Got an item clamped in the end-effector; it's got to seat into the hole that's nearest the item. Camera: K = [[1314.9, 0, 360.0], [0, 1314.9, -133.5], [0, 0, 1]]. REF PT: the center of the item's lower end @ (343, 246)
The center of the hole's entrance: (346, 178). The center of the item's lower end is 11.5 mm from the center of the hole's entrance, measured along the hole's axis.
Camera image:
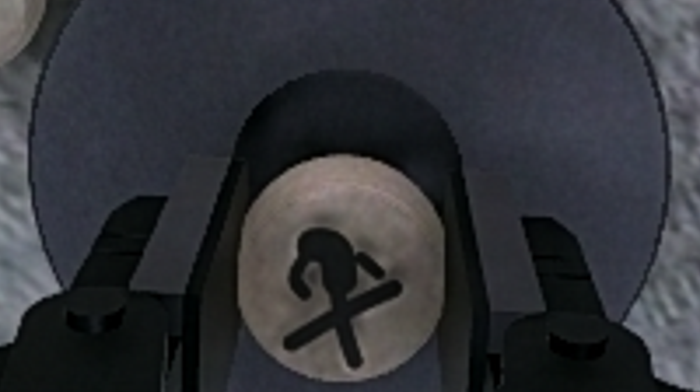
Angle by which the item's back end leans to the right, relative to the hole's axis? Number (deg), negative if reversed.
1
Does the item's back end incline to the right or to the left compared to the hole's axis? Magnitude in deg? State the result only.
Right, 1°
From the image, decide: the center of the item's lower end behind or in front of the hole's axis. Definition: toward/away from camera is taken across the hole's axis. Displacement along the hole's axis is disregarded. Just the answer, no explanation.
Behind
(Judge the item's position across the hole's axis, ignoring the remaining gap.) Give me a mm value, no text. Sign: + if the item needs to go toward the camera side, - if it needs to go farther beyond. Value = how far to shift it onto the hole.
3
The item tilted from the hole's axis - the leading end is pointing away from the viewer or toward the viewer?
Away
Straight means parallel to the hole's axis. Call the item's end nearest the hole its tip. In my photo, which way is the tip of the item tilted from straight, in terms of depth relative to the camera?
Away from the camera
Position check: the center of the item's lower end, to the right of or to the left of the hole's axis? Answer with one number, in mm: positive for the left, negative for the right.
0
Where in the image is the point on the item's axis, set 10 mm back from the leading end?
(340, 284)
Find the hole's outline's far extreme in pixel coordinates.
(336, 283)
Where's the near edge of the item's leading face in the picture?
(352, 151)
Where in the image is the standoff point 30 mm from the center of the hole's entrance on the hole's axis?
(333, 305)
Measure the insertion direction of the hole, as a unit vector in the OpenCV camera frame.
[0.04, -0.22, 0.98]
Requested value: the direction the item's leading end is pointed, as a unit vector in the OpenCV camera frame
[0.02, -0.14, 0.99]
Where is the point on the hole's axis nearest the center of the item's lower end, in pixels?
(342, 221)
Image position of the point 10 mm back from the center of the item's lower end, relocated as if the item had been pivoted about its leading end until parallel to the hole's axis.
(339, 290)
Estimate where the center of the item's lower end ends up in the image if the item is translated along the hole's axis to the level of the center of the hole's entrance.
(347, 201)
